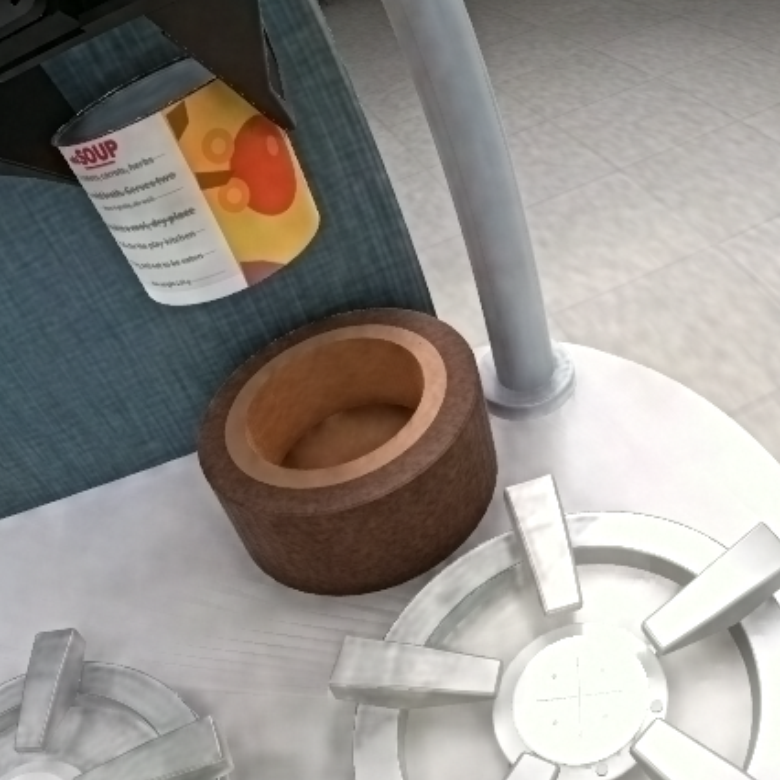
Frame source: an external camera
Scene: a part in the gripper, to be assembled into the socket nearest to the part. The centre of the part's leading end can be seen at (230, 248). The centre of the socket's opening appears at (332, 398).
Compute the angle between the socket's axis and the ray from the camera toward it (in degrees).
52°
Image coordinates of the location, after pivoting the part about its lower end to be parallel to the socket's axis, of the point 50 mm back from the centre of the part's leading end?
(157, 106)
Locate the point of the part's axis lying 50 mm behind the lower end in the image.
(157, 105)
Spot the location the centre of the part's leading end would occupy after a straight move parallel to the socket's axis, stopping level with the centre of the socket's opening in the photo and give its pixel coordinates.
(301, 401)
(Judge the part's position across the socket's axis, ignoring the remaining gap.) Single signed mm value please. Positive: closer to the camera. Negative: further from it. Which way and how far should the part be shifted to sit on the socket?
6
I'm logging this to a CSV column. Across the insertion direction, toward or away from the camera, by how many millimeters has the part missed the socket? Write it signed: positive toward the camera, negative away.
-6
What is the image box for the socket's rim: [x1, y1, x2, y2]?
[245, 337, 424, 469]
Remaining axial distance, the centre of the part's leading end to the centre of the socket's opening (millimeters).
64 mm
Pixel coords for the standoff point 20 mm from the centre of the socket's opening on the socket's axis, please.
(314, 354)
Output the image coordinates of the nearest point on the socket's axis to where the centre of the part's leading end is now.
(265, 241)
